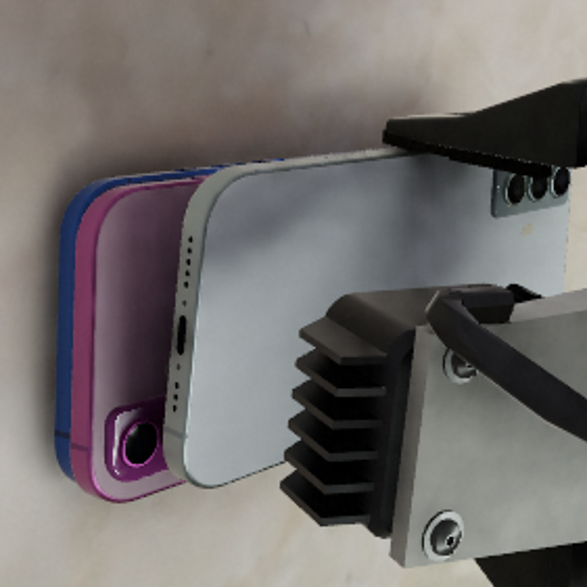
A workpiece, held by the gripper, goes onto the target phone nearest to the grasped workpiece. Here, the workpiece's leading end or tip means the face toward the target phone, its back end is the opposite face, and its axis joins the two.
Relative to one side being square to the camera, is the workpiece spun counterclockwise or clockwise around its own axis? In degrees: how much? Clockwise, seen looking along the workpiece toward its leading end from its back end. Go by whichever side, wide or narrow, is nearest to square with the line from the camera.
19° counterclockwise

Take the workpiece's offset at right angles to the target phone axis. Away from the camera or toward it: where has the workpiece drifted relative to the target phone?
Away from it

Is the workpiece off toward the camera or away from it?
away
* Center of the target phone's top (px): x=327, y=298
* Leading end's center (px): x=392, y=278
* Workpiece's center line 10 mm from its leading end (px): x=420, y=286
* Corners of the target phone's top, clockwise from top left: x=93, y=192, x=490, y=146, x=496, y=375, x=86, y=521
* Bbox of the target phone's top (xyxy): [86, 146, 496, 521]
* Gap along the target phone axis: 17.4 mm
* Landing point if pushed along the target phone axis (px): x=347, y=273
